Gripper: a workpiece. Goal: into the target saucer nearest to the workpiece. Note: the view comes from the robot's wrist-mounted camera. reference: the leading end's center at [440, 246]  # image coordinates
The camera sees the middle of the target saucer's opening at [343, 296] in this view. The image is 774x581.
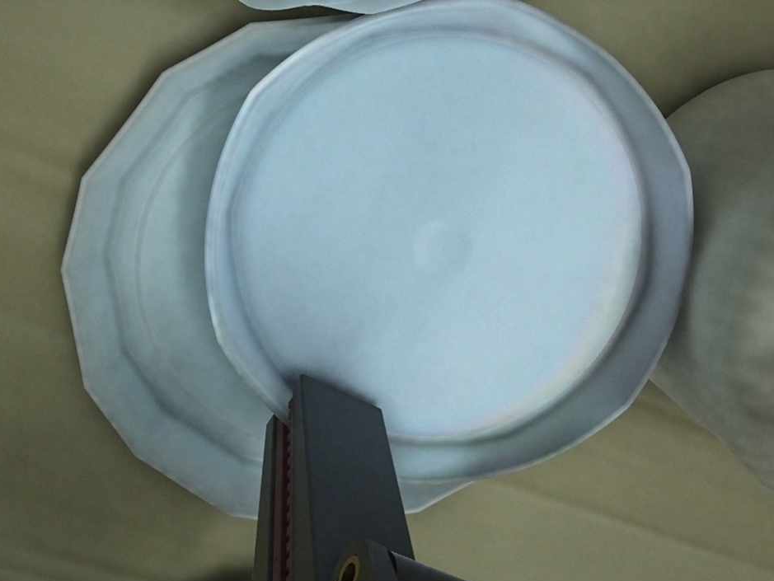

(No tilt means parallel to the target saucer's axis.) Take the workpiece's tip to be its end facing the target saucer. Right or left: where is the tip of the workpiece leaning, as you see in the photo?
right

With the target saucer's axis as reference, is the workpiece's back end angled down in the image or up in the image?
up

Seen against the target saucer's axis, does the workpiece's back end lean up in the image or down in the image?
up

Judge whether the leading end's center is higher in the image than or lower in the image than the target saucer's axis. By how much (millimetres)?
higher, 15 mm

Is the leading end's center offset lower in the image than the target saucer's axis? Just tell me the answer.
no

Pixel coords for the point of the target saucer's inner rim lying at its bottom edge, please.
[344, 526]

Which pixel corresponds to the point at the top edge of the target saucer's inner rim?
[342, 13]

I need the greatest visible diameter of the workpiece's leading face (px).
424 px

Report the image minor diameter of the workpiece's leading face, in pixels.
404 px

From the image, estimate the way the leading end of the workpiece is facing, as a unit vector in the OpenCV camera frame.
[-0.03, -0.24, 0.97]

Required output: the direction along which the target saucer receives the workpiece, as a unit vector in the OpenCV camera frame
[-0.15, -0.32, 0.94]

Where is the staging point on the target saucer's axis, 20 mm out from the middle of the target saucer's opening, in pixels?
[355, 321]

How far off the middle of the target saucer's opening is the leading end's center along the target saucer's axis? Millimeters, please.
11 mm

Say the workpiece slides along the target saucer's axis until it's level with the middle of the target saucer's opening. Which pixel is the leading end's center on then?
[429, 236]
